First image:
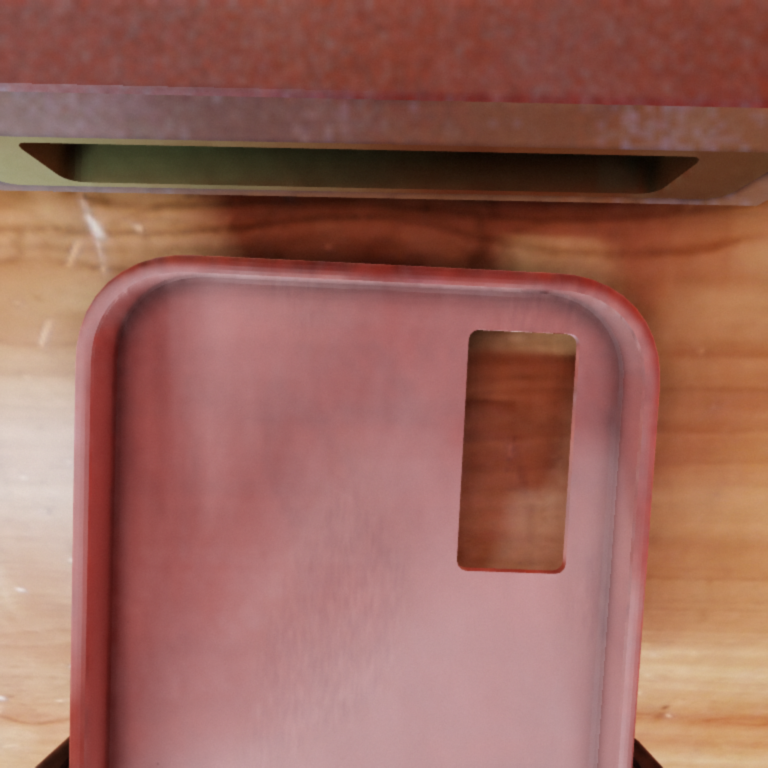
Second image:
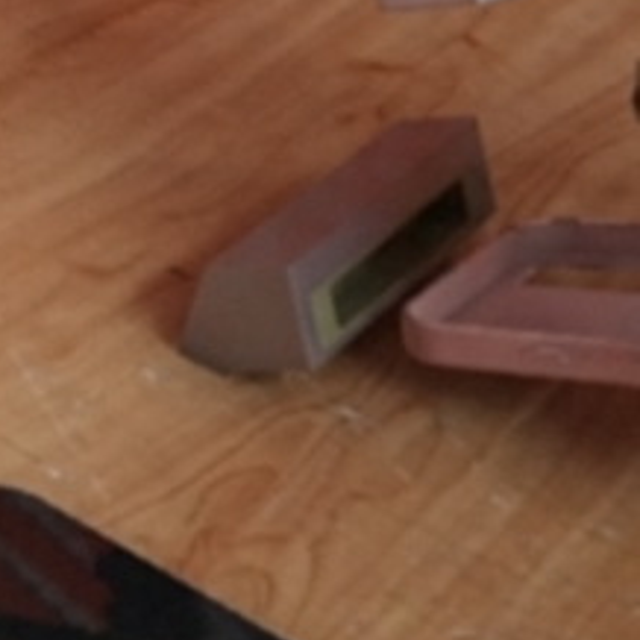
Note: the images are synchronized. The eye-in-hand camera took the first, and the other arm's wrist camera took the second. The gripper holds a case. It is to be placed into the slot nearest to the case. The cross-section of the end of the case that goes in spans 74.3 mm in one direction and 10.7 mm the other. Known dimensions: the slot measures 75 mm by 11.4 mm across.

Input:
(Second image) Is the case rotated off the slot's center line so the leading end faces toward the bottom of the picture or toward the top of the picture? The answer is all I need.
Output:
Up
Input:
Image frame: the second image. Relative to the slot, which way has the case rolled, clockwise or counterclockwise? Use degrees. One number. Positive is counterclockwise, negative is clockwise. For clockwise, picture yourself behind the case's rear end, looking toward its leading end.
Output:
-1
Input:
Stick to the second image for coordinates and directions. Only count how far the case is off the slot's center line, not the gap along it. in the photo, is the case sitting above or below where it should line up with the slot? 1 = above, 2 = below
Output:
2
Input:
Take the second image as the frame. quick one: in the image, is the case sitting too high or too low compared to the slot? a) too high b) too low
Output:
b
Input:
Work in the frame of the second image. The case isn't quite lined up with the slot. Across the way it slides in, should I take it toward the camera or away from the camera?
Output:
toward
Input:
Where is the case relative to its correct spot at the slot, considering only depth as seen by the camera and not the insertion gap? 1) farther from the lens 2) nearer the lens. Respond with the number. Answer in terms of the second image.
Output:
1
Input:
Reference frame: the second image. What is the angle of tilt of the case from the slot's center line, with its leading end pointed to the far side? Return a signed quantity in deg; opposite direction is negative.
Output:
0
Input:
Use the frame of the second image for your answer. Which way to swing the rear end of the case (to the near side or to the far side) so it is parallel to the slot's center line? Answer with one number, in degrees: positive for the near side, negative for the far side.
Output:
0
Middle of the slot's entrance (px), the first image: [361, 170]
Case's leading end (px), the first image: [376, 268]
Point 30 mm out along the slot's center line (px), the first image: [357, 425]
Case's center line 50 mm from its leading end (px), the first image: [360, 632]
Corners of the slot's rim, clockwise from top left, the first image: [12, 142], [705, 156], [655, 194], [67, 181]
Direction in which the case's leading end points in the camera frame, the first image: [0.05, -1.00, -0.06]
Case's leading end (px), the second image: [454, 285]
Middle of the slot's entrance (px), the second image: [402, 251]
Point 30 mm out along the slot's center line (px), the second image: [535, 248]
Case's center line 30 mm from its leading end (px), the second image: [590, 296]
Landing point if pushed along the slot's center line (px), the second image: [413, 285]
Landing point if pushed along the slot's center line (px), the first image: [377, 199]
